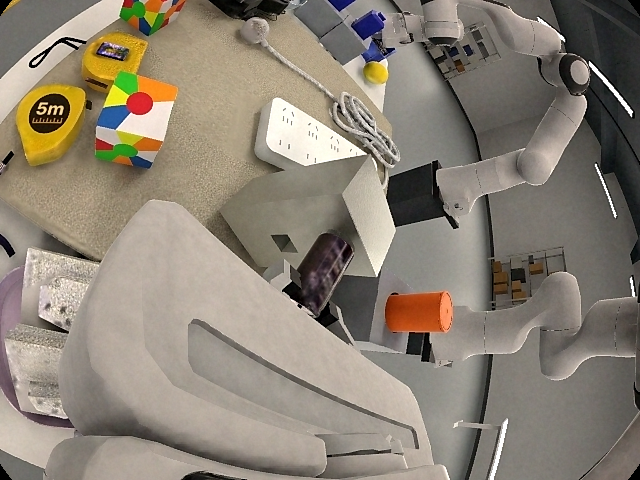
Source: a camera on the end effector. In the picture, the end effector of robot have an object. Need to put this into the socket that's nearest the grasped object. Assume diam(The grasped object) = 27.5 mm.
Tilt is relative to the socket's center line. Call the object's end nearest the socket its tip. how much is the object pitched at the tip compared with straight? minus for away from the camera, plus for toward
+12°
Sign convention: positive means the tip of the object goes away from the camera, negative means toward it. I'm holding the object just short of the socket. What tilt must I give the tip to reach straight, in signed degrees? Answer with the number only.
12
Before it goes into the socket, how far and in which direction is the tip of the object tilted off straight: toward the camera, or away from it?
12° toward the camera
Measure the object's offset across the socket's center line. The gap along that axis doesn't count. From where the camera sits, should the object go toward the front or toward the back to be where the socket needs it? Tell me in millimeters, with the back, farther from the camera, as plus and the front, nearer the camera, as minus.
+9.4 mm
